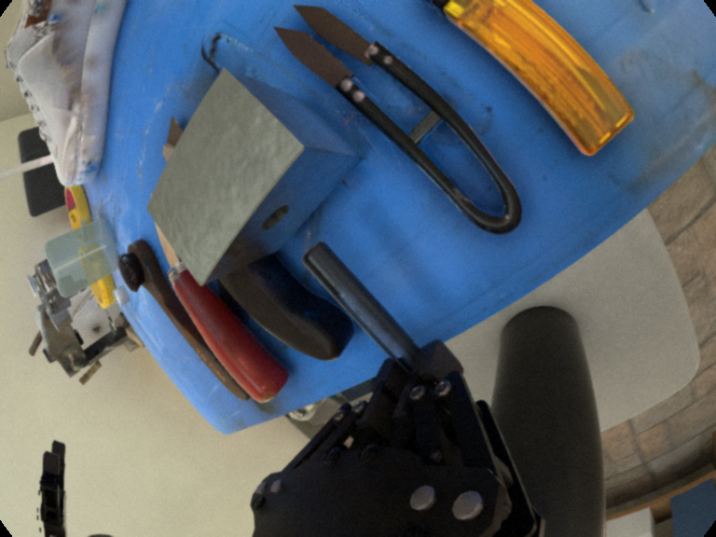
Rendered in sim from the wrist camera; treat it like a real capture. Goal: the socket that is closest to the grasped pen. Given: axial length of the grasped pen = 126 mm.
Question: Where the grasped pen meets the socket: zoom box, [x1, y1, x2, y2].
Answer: [220, 190, 390, 360]
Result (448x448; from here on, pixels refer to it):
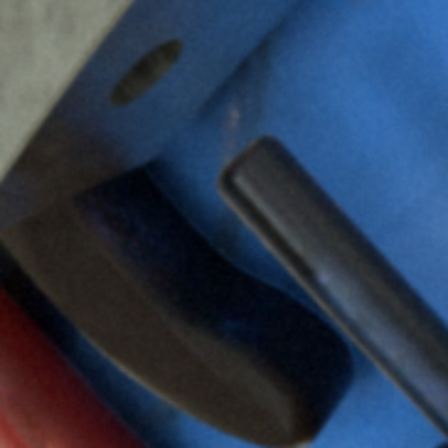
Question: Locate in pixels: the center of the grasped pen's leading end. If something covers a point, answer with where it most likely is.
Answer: (239, 153)
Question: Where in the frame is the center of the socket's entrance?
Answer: (146, 73)
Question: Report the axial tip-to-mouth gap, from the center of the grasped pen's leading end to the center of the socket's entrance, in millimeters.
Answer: 14.1
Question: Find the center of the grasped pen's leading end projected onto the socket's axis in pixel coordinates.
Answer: (221, 158)
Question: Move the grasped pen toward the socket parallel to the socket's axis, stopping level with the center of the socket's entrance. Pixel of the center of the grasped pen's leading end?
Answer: (170, 74)
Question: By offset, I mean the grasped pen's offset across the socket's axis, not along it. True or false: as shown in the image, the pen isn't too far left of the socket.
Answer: True
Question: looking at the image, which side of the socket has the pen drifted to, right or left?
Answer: right
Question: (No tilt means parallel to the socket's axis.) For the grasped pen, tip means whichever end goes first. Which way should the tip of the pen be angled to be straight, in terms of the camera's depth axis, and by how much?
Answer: Away from the camera, 7°
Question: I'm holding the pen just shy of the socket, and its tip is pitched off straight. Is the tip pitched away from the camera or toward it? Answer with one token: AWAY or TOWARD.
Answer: TOWARD
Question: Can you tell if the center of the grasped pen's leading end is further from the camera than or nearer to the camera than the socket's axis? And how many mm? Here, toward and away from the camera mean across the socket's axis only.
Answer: 7.5 mm further
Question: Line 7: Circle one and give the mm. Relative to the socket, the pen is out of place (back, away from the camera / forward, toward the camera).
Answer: Back, away from the camera, 7.5 mm
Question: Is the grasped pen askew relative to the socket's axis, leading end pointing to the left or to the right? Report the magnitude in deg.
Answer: 0°
